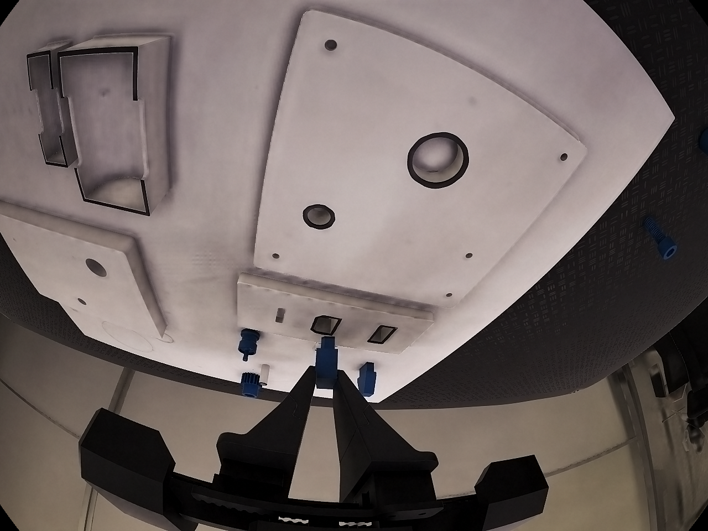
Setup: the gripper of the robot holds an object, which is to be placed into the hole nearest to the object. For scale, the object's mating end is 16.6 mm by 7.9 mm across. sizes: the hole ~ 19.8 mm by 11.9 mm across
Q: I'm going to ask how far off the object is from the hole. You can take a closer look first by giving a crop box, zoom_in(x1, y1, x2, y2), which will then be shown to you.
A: zoom_in(260, 300, 370, 410)
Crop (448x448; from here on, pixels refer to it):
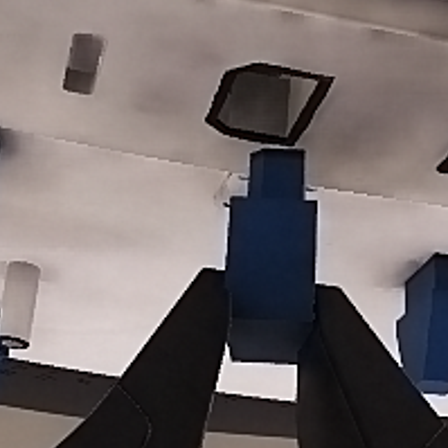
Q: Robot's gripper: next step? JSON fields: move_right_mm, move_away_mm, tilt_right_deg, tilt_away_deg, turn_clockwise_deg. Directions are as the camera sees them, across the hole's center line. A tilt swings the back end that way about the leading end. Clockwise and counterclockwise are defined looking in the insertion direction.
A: {"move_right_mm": -2.8, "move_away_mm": -5.7, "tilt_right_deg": 0, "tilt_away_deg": -1, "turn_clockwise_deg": 16}
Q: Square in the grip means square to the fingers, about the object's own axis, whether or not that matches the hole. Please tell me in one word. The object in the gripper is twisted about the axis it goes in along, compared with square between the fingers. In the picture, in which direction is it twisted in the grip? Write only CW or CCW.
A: CCW
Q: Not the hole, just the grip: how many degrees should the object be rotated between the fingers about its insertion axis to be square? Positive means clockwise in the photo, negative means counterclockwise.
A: 10°
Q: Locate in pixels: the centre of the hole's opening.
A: (264, 105)
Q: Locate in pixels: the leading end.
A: (278, 173)
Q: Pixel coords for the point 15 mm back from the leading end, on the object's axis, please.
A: (273, 266)
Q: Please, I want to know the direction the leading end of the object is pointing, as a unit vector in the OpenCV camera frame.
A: [0.01, -0.76, 0.65]
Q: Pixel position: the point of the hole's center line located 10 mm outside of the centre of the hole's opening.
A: (260, 165)
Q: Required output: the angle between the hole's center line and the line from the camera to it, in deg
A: 60
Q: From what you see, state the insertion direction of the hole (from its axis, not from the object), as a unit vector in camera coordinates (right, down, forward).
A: [0.01, -0.75, 0.66]
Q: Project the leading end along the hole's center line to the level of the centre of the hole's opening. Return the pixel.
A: (281, 125)
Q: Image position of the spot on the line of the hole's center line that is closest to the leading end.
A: (260, 154)
